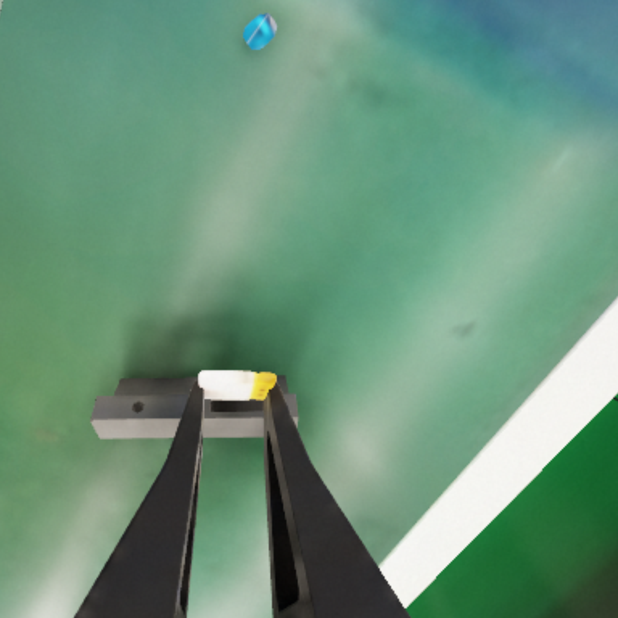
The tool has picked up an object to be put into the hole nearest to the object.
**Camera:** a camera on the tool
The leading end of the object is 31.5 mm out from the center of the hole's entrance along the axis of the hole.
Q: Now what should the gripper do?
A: Swing the object's tail end 3.7° left and 15.1° to the far side, pivoting on its leading end. Move the object 1.7 mm right and 14.3 mm to the far side. Then slide it straight in.
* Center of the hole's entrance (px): (239, 405)
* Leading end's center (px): (234, 395)
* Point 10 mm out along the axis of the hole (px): (238, 393)
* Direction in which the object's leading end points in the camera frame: [-0.05, 0.49, 0.87]
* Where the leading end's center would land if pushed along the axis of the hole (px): (236, 438)
